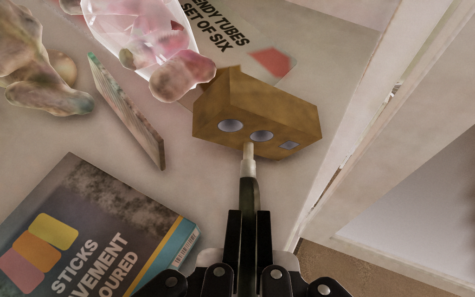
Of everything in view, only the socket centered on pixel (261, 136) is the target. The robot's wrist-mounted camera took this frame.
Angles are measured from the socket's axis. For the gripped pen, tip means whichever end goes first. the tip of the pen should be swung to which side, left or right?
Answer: left
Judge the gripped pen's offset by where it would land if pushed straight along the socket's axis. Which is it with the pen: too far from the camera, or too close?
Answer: Too far from the camera, 3.9 mm.
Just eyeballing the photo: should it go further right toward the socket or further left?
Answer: It should go further right.
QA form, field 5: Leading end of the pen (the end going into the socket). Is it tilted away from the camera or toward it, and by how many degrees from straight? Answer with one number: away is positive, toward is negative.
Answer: -6°
